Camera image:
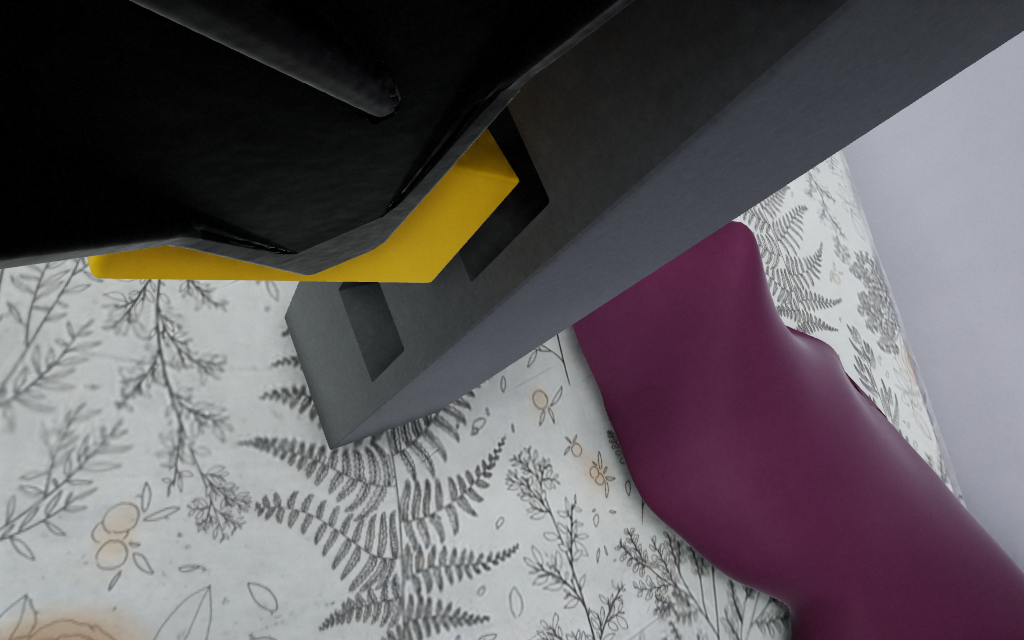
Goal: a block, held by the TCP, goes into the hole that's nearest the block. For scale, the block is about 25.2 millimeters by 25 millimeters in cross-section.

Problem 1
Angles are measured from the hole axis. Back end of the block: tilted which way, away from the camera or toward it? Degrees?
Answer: Toward the camera, 13°
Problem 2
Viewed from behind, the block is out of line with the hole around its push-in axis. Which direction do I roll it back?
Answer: Clockwise
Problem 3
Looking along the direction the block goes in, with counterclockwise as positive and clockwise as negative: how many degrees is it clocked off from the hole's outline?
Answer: 11°
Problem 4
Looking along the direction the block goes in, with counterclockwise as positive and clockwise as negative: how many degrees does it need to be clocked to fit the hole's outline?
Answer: -11°
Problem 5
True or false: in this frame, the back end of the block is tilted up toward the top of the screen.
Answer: True
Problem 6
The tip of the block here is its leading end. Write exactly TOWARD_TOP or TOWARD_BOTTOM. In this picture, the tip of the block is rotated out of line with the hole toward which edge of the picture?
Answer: TOWARD_BOTTOM
